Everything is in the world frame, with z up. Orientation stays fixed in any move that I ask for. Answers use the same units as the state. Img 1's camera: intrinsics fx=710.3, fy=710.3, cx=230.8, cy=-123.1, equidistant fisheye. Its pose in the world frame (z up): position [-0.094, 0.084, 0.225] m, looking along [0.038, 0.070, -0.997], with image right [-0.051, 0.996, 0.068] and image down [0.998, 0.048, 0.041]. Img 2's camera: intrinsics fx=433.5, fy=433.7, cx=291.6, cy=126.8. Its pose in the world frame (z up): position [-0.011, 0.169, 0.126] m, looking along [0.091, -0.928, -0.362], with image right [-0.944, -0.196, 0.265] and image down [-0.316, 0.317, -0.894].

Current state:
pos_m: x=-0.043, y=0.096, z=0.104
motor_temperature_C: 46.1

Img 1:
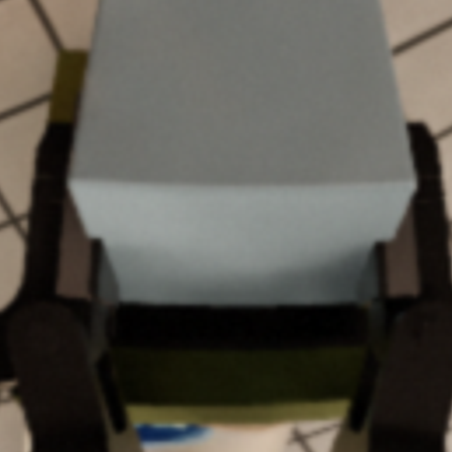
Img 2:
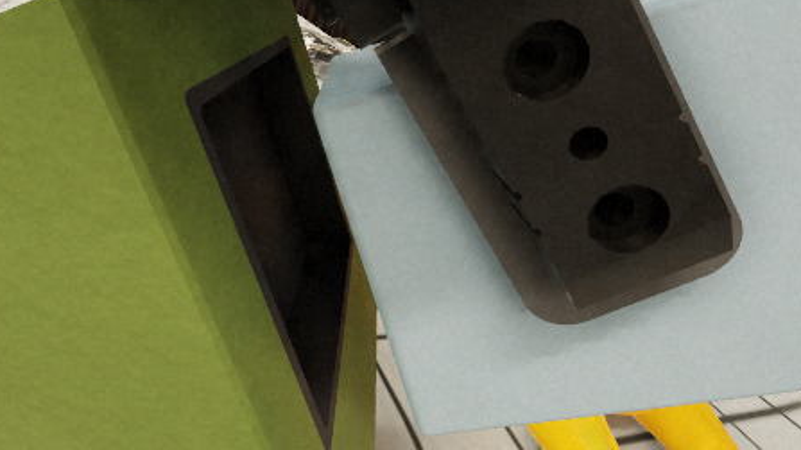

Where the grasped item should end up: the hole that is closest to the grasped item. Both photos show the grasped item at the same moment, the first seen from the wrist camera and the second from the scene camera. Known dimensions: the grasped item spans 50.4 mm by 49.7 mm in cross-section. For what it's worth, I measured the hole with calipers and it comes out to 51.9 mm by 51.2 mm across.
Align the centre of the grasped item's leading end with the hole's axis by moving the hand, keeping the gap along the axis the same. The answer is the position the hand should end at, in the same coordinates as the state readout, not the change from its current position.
x=-0.041, y=0.096, z=0.107
